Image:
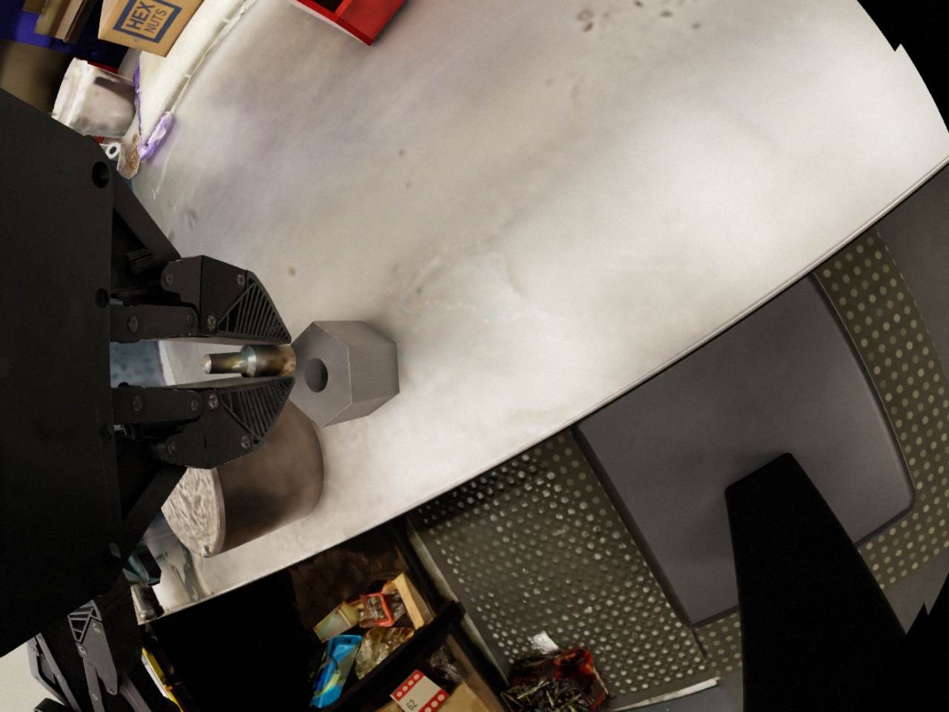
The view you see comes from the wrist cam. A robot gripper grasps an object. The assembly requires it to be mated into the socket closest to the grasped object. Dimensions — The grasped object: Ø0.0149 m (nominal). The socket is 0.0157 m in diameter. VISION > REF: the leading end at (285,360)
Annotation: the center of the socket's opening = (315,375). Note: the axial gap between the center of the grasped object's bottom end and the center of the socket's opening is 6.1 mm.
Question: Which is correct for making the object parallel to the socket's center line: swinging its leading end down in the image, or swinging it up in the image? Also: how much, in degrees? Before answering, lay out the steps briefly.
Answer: Leading end at (285,360)
30 mm back along its center line: (230,363)
If it were straight, that would be at (231,365)
The difference has a component of 3.0 px up in the image
At about 2.43 px/mm, that's 3.0 / 2.43 = 1.2 mm
Its back end leans asin(1.2 / 30) = 2° that way, so its leading end points down in the image
So: Up, 2°

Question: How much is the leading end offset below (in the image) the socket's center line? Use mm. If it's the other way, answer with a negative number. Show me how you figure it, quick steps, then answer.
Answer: Leading end at (285,360), socket at (315,375)
Gap along the axis ≈ 6.1 mm
Pushed straight in, it lands at (295,359)
Its miss has a component of 17.6 px up in the image
Scale that way ≈ 2.19 px/mm
Offset = 17.6 / 2.19 = 8.0 mm
So: -8.0

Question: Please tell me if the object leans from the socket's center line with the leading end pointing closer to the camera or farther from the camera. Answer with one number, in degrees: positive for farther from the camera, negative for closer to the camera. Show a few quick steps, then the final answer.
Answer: If it were straight, the object would be seen about 51° from end-on
It's seen about 53° from end-on
Its back end leans 53 - 51 = 2° farther from the camera, so its leading end points closer to the camera
So: -2

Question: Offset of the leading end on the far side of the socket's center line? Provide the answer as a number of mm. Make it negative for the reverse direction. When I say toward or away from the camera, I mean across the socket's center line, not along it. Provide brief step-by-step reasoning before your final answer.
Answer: Leading end at (285,360), socket at (315,375)
Gap along the axis ≈ 6.1 mm
Pushed straight in, it lands at (295,359)
Its miss has a component of 18.1 px farther from the camera
Scale that way ≈ 1.42 px/mm
Offset = 18.1 / 1.42 = 12.7 mm
So: 12.7

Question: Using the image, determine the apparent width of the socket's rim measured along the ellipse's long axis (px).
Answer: 35 px

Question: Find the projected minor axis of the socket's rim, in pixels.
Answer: 23 px

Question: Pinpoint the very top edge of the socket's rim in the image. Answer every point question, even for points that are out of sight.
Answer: (313,357)

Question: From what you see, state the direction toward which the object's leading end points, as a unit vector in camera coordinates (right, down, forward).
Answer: [0.48, -0.03, 0.88]
